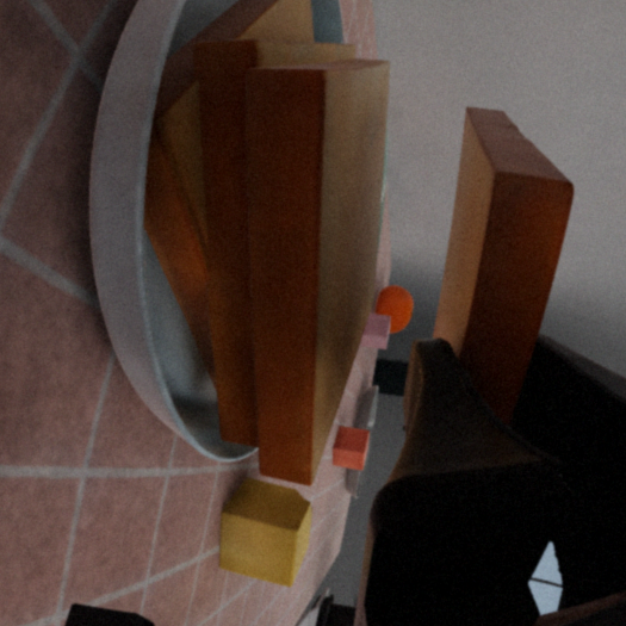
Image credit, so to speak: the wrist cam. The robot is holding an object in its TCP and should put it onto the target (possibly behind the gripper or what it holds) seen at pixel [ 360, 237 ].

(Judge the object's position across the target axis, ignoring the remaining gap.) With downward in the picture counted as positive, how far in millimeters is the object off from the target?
+17.3 mm

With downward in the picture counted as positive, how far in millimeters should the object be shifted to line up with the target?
-17.3 mm
